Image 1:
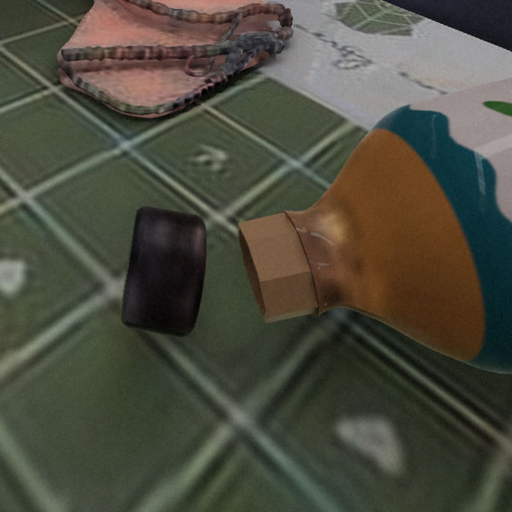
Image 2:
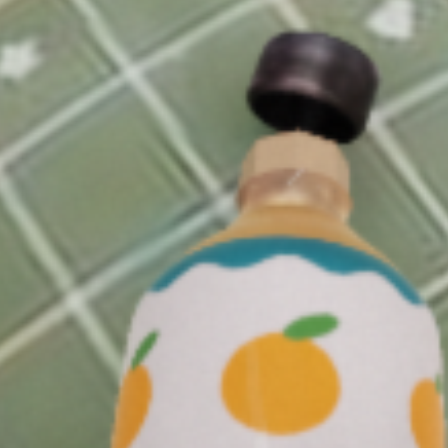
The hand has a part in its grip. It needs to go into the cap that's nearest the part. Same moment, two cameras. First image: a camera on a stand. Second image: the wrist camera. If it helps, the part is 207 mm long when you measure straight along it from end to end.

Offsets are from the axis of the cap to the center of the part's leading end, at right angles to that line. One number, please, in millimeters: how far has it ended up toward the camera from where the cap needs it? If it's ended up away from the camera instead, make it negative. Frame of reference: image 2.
+2.7 mm

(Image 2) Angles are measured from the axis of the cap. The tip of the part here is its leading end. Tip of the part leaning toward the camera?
No

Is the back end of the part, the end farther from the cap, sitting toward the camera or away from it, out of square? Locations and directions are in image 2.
Toward the camera

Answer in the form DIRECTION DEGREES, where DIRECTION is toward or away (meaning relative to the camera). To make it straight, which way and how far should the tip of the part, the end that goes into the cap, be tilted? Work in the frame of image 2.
toward 20

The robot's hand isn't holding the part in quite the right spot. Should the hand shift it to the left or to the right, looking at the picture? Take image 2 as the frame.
It should shift it to the left.

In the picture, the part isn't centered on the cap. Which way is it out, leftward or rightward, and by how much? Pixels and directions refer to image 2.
Rightward, 1.6 mm

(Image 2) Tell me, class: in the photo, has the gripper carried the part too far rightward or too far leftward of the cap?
It has carried it too far rightward.

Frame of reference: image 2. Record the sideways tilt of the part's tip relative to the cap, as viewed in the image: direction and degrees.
Left, 11°

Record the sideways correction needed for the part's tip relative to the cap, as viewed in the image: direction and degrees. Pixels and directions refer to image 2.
Right, 11°
